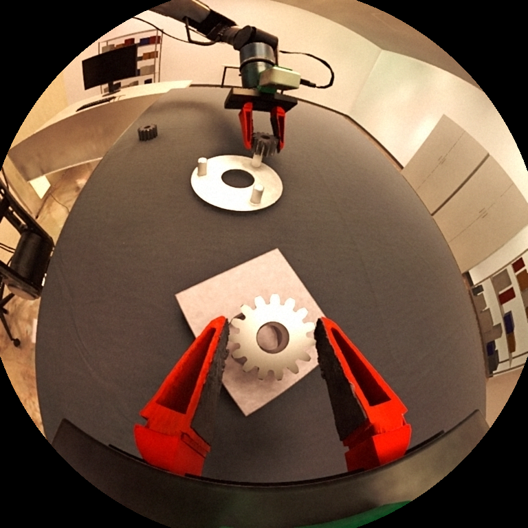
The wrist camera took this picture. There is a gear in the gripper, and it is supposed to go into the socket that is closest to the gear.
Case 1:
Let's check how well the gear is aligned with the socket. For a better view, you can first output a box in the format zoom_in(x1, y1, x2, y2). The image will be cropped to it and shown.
zoom_in(190, 260, 340, 410)
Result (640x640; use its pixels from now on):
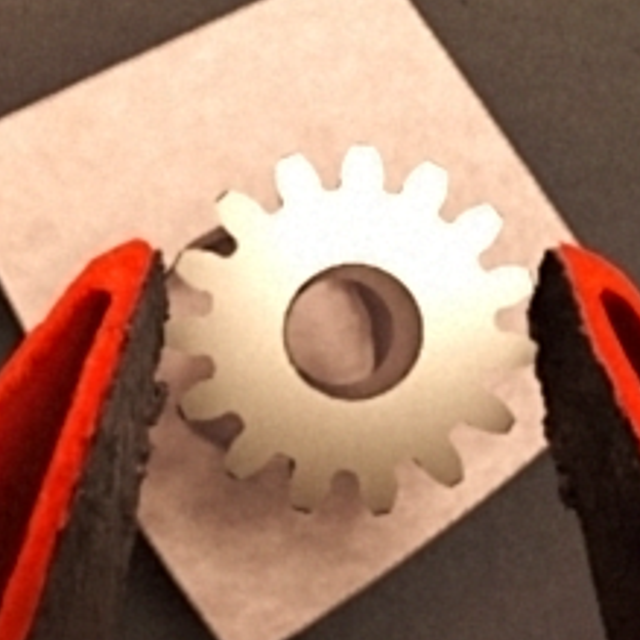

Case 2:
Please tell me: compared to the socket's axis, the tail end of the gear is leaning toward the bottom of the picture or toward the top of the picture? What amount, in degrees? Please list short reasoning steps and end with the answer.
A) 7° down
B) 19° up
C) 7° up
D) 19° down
Leading end at [339, 331]
20 mm back along its center line: [350, 331]
If it were straight, that would be at [383, 310]
The difference has a component of 20.7 px toward the bottom of the picture
At about 8.35 px/mm, that's 20.7 / 8.35 = 2.5 mm
Its tail end leans asin(2.5 / 20) = 7° that way, so its leading end points toward the top of the picture
Answer: A

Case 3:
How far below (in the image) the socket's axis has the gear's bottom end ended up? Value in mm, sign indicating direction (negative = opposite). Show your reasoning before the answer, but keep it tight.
Leading end at [339, 331], socket at [276, 335]
Gap along the axis ≈ 32.4 mm
Pushed straight in, it lands at [292, 353]
Its miss has a component of 16.7 px toward the bottom of the picture
Scale that way ≈ 5.51 px/mm
Offset = 16.7 / 5.51 = 3.0 mm
Answer: +3.0

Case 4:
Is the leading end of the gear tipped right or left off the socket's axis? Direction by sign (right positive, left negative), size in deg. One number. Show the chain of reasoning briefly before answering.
Leading end at [339, 331]
20 mm back along its center line: [350, 331]
If it were straight, that would be at [383, 310]
The difference has a component of 32.5 px left
At about 8.22 px/mm, that's 32.5 / 8.22 = 4.0 mm
Its tail end leans asin(4.0 / 20) = 12° that way, so its leading end points right
Answer: +12
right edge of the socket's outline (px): [398, 338]
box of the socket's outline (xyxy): [148, 215, 398, 461]
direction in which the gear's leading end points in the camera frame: [-0.03, 0.37, 0.93]
